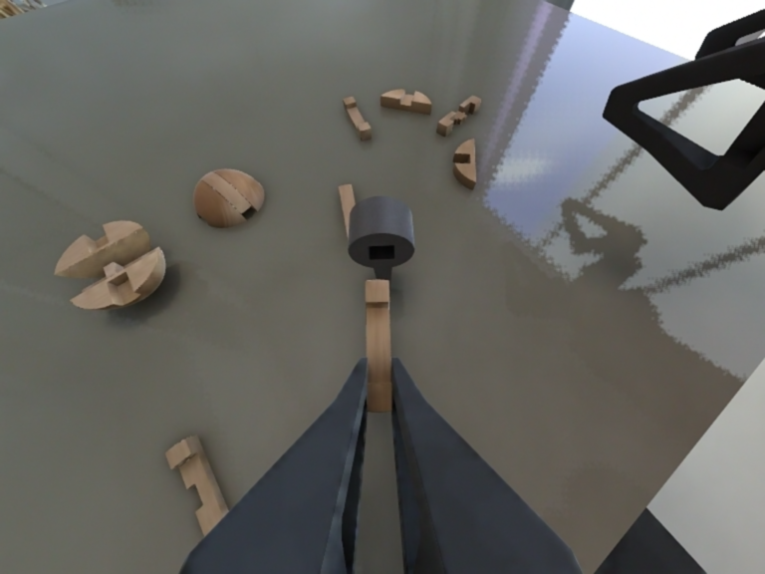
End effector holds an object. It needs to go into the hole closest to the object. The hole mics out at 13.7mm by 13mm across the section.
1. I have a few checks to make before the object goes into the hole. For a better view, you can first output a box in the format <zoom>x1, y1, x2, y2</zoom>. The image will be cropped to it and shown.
<zoom>280, 240, 460, 420</zoom>
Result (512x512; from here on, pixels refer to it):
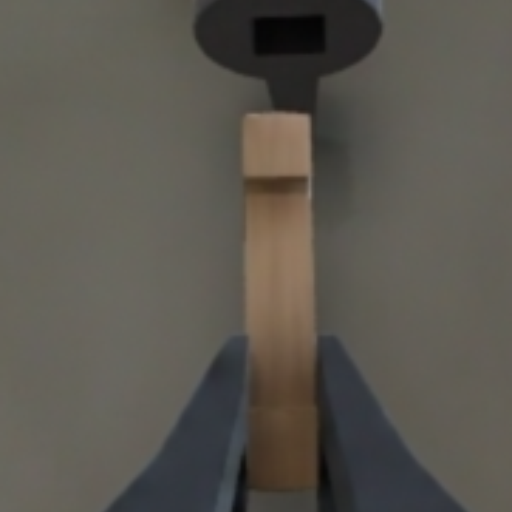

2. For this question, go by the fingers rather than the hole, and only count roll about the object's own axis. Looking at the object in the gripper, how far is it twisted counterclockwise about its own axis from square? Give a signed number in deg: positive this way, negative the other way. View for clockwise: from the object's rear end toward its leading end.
-0.1

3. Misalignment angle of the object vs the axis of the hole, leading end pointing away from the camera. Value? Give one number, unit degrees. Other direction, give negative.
-7.9

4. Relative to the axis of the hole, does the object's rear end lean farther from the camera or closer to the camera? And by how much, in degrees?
7.9 deg farther

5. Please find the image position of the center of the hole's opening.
(288, 36)

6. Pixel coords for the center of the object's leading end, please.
(276, 116)

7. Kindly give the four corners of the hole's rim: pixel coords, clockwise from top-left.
(247, 18), (326, 14), (326, 53), (254, 56)

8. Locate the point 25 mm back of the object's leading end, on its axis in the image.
(279, 263)

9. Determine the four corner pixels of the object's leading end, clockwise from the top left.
(242, 107), (309, 106), (307, 124), (244, 125)

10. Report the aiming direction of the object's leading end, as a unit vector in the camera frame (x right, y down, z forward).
[-0.03, -0.96, 0.28]

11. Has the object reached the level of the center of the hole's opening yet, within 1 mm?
no

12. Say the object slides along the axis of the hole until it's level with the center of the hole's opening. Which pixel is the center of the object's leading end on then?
(274, 37)

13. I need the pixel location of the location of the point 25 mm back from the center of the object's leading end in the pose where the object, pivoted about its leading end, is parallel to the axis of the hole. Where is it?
(278, 260)
